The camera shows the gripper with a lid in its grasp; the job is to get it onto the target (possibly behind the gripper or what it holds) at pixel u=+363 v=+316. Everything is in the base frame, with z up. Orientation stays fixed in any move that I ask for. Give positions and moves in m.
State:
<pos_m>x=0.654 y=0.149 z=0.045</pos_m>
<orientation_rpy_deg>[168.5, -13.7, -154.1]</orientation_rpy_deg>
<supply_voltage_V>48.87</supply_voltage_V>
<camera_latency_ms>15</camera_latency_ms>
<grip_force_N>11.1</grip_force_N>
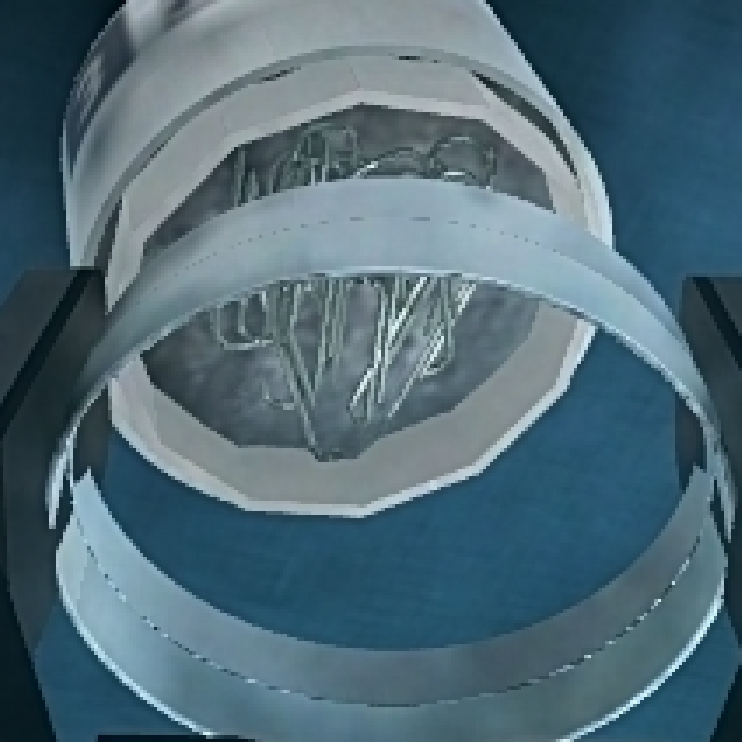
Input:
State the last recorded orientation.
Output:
[168.5, -13.7, -154.1]

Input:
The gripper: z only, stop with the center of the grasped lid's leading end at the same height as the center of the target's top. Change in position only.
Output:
x=0.000 y=0.000 z=-0.015
